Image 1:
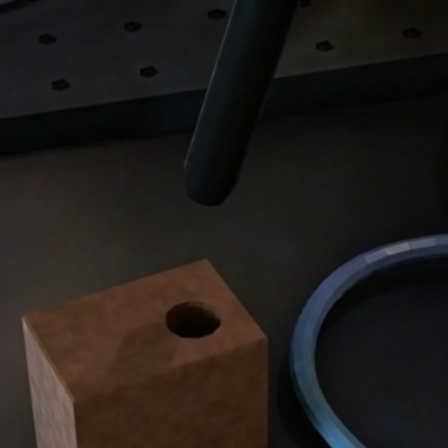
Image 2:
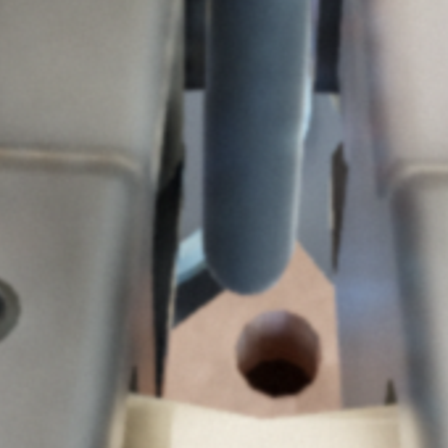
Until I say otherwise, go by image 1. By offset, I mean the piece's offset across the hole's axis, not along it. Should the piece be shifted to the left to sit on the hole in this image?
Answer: Yes
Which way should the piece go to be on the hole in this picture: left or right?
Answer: left
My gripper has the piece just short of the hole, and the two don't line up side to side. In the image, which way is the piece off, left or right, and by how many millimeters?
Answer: Right, 3.2 mm
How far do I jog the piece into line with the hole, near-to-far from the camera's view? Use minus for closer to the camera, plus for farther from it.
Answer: -3.4 mm
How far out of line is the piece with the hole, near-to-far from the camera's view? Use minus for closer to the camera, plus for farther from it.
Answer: +3.4 mm
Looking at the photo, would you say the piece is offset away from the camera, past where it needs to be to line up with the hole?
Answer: Yes
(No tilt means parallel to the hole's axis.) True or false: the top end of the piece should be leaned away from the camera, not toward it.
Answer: True
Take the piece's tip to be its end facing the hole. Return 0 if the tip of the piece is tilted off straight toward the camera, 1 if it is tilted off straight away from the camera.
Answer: 1
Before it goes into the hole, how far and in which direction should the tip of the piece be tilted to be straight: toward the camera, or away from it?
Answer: 5° toward the camera
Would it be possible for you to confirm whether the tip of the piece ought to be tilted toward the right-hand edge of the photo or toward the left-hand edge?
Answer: It ought to be tilted toward the right-hand edge.
